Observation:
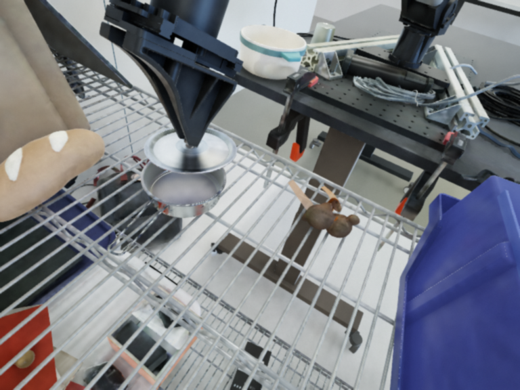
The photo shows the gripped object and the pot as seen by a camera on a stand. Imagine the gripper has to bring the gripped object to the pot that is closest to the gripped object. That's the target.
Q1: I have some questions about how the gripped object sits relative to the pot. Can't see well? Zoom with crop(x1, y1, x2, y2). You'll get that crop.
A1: crop(60, 40, 260, 240)
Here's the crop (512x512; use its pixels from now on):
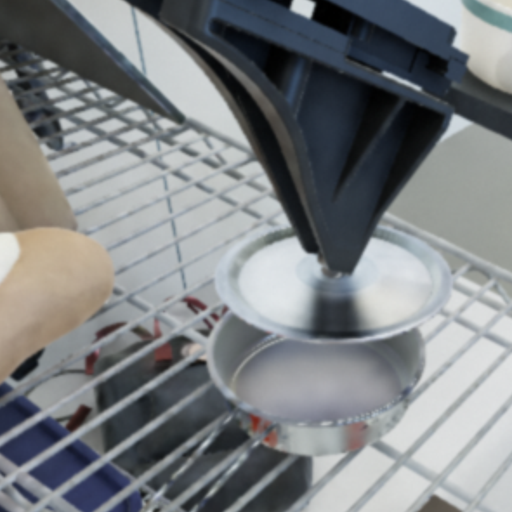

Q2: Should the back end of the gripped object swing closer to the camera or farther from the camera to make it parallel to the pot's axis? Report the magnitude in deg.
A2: closer, 6 degrees

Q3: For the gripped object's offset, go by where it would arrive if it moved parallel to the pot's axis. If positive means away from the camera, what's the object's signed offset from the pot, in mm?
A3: +3 mm

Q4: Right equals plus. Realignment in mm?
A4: -8 mm

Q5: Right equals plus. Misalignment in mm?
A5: 8 mm
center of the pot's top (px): [319, 345]
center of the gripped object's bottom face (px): [337, 280]
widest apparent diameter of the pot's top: 220 px
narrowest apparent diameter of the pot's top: 144 px
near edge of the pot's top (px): [319, 425]
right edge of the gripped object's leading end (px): [435, 281]
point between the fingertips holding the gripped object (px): [328, 263]
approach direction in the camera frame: [-0.16, 0.69, 0.70]
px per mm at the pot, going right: 2.2
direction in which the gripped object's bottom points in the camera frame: [-0.13, 0.76, 0.64]
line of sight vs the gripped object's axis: 58 degrees
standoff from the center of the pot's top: 36 mm
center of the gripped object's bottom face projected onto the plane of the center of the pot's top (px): [338, 341]
